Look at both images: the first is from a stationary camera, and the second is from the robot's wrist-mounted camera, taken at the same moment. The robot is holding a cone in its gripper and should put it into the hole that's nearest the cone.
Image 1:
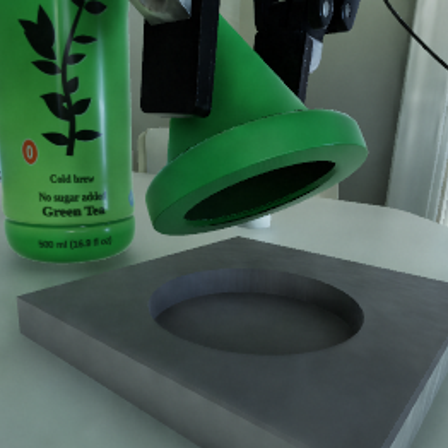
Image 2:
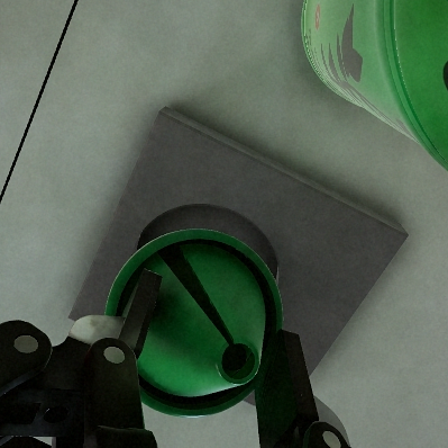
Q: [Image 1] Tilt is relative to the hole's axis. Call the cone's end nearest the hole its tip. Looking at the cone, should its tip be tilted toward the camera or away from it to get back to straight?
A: away
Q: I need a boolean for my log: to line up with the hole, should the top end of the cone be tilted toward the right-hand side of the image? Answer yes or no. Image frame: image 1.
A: yes
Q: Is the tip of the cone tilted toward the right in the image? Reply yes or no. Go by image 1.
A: yes
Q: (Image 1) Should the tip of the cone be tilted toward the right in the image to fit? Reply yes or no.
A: no
